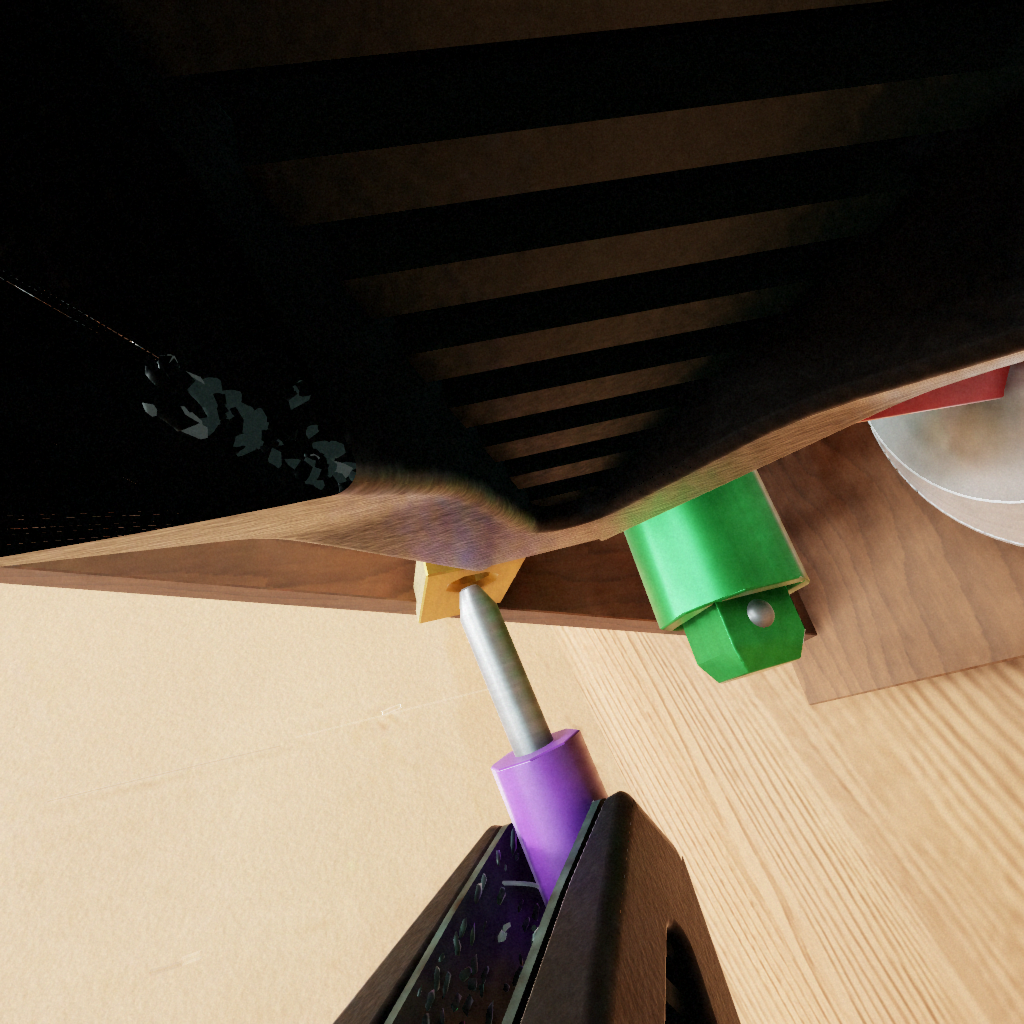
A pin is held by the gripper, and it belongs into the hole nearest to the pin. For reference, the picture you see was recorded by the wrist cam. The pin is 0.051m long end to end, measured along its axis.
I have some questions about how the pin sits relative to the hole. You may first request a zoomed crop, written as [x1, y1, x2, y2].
[300, 460, 600, 760]
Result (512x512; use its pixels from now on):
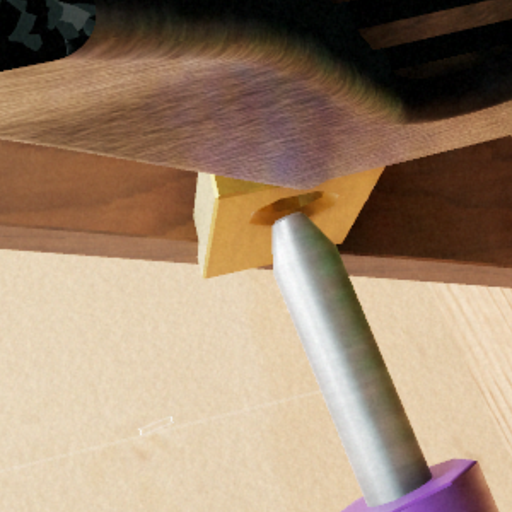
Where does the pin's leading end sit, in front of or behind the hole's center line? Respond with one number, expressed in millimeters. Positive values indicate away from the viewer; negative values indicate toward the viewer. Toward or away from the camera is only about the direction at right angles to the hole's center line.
-7.0
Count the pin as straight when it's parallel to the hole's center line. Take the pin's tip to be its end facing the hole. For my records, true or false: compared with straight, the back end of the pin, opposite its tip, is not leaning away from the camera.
False
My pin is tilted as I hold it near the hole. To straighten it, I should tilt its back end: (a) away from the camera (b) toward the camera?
b
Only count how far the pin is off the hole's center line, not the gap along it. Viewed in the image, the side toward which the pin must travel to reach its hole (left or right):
Right
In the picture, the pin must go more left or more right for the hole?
More right
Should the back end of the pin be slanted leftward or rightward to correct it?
It should be slanted leftward.
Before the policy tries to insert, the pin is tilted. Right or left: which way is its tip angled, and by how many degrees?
Left, 8 degrees
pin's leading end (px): (287, 216)
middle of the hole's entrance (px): (294, 208)
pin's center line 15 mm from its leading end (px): (353, 378)
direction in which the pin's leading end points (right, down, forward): [-0.39, -0.90, 0.18]
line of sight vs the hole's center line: 74 degrees
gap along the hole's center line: 2.6 mm
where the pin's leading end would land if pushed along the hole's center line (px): (280, 189)
